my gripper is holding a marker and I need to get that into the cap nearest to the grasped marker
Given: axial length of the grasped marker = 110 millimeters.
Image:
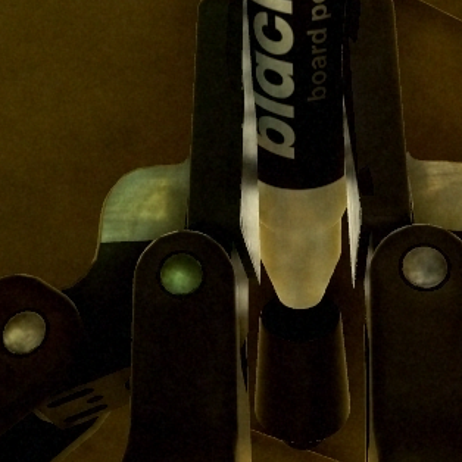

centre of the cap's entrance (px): [300, 316]
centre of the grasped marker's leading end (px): [300, 294]
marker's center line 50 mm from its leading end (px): [297, 43]
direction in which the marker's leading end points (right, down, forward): [0.02, 0.86, 0.52]
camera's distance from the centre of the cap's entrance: 18.0 cm
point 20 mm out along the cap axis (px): [298, 228]
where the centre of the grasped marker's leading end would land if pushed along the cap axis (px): [301, 324]
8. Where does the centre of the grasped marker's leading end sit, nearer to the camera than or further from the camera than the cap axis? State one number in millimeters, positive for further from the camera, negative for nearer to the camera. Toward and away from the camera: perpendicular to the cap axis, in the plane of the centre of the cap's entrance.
-2.4
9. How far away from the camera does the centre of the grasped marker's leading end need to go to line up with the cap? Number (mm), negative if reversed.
2.4
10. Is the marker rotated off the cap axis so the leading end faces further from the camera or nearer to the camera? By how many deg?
further, 1°
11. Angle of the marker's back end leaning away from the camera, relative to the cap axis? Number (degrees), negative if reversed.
-1
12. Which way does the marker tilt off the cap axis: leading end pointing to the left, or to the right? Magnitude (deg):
0°
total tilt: 2°
